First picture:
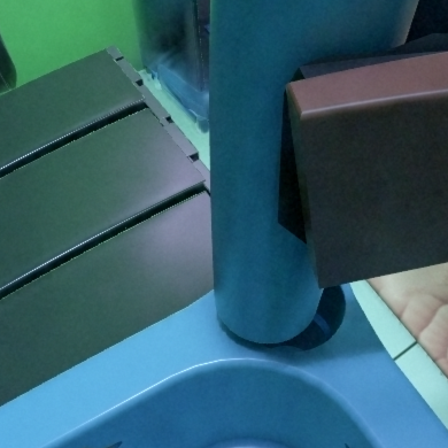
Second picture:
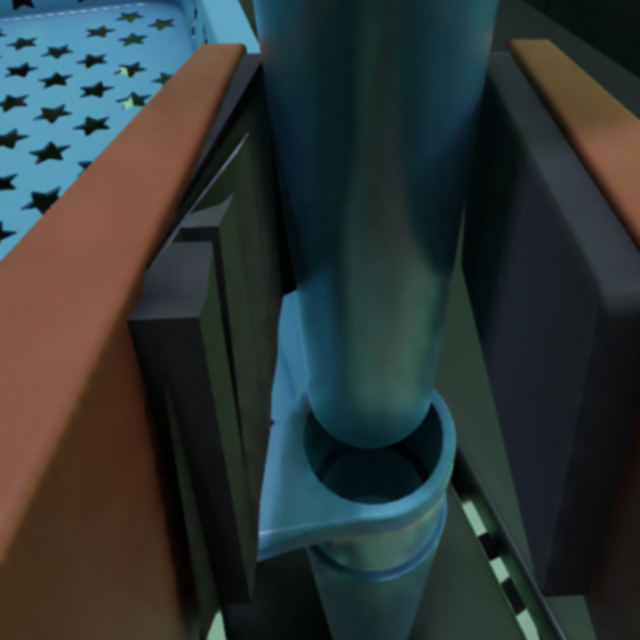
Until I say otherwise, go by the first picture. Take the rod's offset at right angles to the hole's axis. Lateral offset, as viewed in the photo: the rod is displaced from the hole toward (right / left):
Left

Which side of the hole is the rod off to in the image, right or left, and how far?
Left, 4.4 mm

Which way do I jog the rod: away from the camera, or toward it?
away

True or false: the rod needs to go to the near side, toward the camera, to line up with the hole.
False

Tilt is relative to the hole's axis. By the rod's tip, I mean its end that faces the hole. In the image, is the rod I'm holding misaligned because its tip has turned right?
No

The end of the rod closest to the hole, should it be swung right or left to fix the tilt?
It should be swung right.
